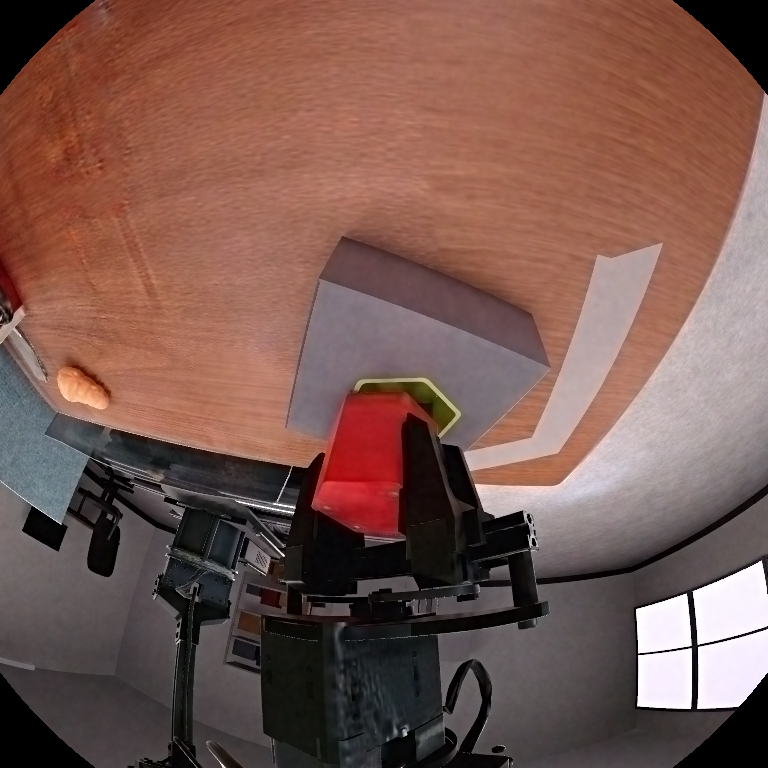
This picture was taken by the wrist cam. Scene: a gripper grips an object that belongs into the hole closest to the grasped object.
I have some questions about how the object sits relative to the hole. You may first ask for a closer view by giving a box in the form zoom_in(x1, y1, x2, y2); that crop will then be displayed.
zoom_in(280, 370, 530, 620)
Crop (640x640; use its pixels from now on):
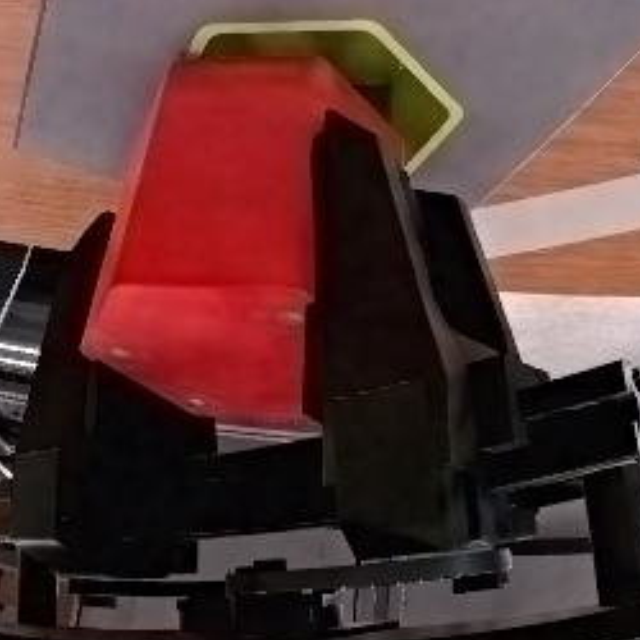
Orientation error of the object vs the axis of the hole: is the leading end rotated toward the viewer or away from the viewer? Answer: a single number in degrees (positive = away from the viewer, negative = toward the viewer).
6
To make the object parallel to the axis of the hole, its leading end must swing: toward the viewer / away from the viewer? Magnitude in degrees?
toward, 6 deg
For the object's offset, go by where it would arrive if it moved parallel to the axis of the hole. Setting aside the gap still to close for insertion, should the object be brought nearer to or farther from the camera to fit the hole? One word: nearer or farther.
nearer
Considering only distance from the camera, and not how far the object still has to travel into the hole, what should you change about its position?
Move it closer to the camera
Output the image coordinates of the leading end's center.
(266, 146)
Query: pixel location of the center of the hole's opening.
(308, 118)
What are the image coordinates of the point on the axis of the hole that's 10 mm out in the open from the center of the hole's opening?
(302, 170)
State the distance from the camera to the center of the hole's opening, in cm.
13.6 cm
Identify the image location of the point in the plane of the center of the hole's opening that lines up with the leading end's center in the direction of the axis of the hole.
(269, 126)
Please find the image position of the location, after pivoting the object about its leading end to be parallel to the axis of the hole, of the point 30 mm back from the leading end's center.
(243, 317)
